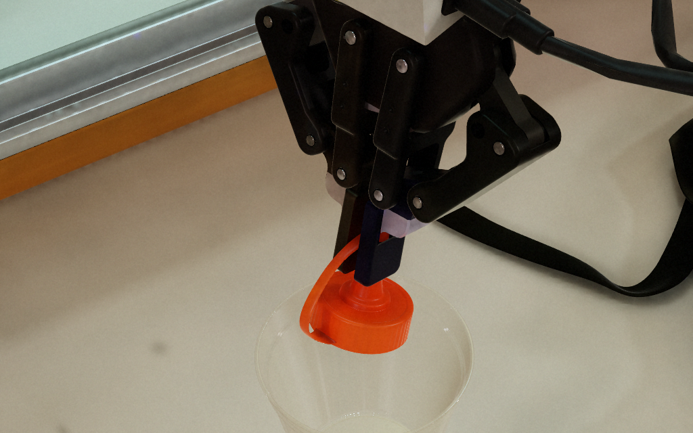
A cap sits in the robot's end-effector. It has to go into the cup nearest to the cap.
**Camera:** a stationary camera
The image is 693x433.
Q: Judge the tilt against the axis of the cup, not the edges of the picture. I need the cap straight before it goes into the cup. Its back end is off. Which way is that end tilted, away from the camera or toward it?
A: Away from the camera.
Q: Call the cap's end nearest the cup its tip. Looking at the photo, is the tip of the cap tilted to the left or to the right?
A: To the left.
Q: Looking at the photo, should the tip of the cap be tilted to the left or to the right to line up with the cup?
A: To the right.
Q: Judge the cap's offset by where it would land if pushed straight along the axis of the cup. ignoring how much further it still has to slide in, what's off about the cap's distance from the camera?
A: it's too close
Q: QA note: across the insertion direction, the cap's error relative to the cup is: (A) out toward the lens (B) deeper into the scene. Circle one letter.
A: A
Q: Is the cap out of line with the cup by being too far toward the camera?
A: Yes
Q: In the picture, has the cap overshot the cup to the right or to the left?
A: It has overshot to the left.
